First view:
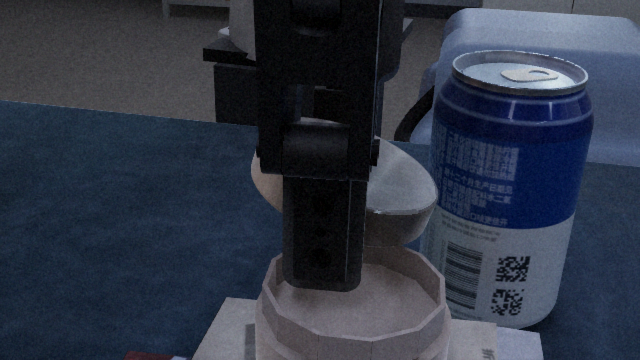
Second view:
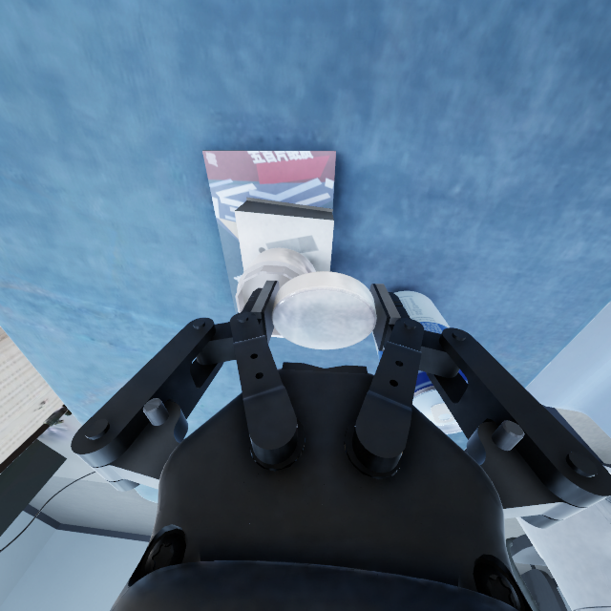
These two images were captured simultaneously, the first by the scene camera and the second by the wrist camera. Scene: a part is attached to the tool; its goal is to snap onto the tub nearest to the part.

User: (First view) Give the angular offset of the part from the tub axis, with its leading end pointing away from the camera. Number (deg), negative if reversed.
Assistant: 0.2
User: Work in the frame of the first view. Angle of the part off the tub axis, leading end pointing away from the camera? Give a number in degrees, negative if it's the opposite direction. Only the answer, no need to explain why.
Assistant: 0.2
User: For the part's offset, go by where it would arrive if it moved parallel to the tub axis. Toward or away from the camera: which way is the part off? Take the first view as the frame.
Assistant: Away from the camera
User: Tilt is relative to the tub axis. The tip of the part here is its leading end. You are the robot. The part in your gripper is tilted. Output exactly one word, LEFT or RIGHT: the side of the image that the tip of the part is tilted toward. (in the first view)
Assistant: LEFT
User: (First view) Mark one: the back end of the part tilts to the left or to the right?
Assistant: right
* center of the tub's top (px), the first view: [355, 280]
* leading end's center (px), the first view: [338, 194]
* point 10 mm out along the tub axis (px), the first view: [356, 250]
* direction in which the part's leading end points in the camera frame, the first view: [-0.31, 0.85, 0.44]
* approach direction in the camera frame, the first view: [-0.03, 0.90, 0.44]
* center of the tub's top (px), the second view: [273, 306]
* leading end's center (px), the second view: [323, 307]
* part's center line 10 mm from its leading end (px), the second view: [323, 320]
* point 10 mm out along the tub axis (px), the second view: [270, 315]
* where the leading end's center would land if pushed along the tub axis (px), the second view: [323, 298]
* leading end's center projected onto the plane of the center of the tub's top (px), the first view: [337, 222]
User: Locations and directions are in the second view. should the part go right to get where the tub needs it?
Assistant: no
